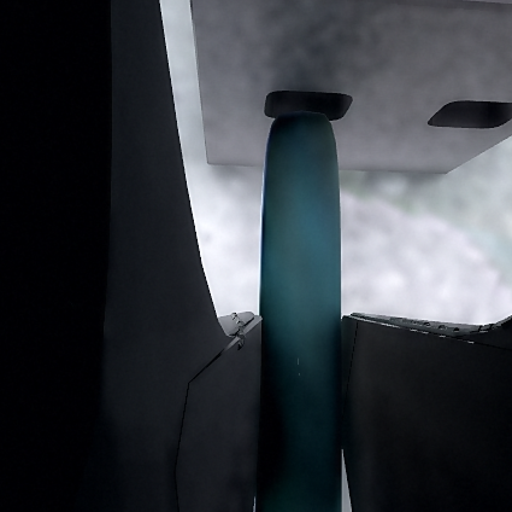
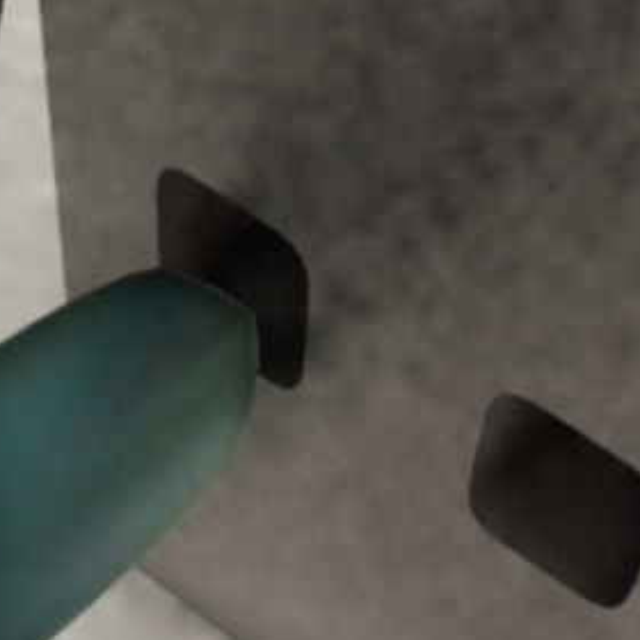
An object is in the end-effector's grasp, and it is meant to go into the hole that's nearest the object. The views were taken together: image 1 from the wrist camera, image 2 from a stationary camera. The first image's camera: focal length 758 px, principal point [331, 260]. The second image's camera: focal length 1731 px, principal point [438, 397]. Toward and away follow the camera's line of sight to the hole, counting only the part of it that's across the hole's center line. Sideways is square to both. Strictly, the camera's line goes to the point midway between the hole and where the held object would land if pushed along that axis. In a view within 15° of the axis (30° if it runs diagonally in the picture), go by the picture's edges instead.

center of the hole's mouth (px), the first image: [306, 106]
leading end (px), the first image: [302, 119]
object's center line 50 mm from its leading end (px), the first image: [299, 419]
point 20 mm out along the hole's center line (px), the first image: [304, 229]
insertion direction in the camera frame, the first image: [0.01, -1.00, 0.06]
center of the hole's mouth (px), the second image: [230, 283]
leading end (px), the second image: [223, 336]
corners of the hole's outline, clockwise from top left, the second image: [155, 150], [314, 256], [299, 403], [158, 306]
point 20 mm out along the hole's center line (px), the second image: [34, 467]
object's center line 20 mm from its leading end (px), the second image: [30, 487]
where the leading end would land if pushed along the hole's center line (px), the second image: [228, 331]
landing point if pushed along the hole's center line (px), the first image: [302, 115]
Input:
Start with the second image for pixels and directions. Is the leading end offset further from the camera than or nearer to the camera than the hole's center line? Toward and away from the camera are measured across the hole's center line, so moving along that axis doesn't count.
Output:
further
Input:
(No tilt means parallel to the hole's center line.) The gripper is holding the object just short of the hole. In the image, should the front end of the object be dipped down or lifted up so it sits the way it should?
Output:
up
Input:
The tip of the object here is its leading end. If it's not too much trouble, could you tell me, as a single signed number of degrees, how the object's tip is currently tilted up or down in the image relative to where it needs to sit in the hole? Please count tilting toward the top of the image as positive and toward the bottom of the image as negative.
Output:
-5°
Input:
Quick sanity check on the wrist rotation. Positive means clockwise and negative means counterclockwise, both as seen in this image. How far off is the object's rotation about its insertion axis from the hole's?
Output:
-7°
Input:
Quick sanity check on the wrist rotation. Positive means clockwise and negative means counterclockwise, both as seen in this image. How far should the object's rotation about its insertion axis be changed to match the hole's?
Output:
7°
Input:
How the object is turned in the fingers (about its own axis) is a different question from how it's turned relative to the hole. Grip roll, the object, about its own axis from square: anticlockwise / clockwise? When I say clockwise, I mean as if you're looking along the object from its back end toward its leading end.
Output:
anticlockwise
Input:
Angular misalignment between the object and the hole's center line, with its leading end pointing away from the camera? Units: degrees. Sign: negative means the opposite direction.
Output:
+9
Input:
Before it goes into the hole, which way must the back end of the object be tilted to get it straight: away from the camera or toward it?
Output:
The back end must be tilted 9° away from the camera.
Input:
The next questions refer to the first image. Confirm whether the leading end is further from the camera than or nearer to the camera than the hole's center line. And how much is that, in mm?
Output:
further, 5.9 mm
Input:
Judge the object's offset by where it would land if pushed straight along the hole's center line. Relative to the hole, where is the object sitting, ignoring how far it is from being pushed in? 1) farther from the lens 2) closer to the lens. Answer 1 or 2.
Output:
1
